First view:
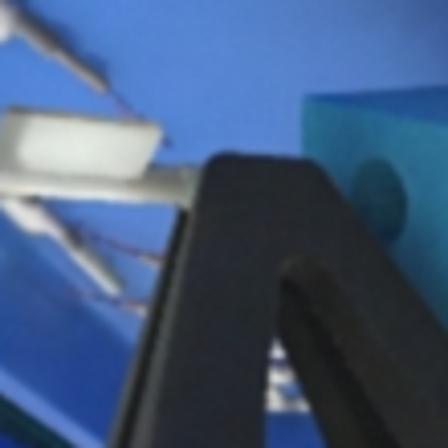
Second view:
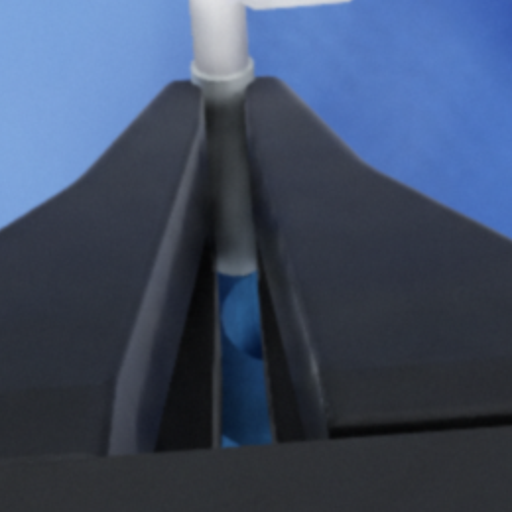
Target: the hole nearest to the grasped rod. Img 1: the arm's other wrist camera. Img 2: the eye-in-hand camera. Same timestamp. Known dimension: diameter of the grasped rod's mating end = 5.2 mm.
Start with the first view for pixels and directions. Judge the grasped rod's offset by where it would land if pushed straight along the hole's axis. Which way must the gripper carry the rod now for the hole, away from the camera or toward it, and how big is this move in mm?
Toward the camera, 4.8 mm.
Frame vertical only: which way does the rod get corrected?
Toward the bottom
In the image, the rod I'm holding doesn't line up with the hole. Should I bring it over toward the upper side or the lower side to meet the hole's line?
lower
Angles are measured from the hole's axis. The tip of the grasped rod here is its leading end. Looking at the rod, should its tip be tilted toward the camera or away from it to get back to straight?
away
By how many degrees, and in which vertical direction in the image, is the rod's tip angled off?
11.7° down
